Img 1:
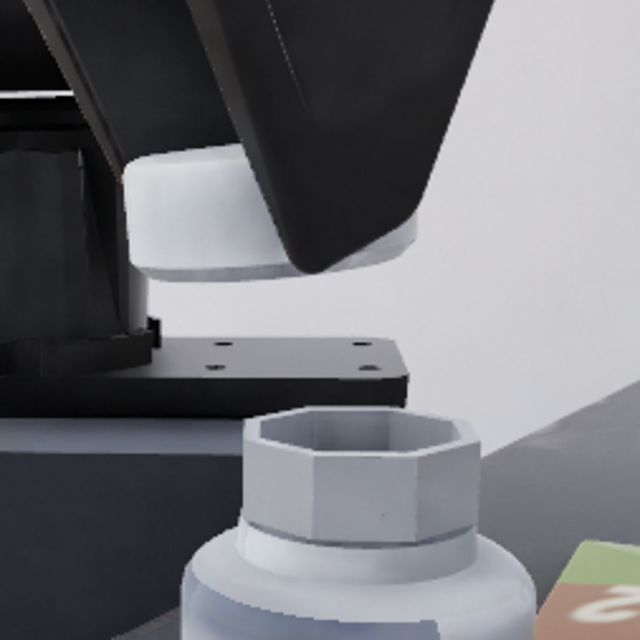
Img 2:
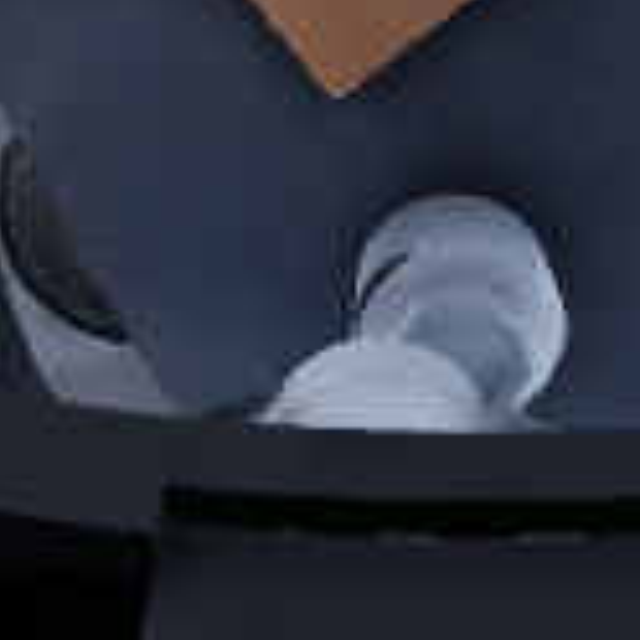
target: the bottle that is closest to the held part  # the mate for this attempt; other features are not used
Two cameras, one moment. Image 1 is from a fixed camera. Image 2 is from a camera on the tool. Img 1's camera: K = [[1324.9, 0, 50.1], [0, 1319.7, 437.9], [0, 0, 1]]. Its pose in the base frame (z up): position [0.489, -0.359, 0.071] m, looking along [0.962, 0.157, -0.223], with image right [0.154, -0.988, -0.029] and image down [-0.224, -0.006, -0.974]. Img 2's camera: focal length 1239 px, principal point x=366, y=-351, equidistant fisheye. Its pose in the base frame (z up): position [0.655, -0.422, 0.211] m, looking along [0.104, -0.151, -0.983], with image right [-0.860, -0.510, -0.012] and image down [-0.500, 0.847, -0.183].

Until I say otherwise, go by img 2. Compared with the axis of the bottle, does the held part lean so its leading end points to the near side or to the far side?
near side

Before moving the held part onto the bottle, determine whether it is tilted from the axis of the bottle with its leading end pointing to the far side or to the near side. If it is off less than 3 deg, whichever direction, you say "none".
near side

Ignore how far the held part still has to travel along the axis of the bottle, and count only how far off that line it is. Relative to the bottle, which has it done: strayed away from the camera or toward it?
away

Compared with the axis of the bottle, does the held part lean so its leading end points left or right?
right

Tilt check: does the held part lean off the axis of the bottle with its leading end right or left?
right
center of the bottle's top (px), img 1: x=357, y=429
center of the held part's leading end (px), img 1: x=273, y=263
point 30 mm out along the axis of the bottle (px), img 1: x=365, y=90
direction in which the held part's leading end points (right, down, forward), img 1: [0.11, 0.97, 0.23]
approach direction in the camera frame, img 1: [0.03, 0.97, 0.22]
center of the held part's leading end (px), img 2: x=379, y=423
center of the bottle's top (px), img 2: x=465, y=369
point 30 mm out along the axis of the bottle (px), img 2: x=481, y=462
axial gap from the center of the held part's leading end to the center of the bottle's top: 14.3 mm
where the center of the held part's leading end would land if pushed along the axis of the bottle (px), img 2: x=379, y=381
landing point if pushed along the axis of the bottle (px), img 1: x=272, y=409

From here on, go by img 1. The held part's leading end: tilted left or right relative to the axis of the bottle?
right

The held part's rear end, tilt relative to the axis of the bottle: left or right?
left
